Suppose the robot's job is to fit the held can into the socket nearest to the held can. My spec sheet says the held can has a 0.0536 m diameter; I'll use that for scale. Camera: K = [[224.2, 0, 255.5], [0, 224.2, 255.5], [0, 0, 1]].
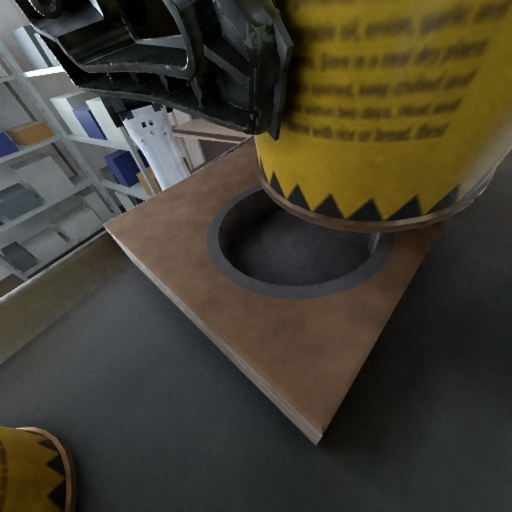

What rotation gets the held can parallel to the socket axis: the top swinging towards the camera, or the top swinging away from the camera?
away
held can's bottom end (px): (358, 154)
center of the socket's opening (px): (293, 222)
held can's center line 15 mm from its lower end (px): (373, 87)
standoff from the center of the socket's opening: 2.32 cm
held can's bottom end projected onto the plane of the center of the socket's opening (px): (346, 223)
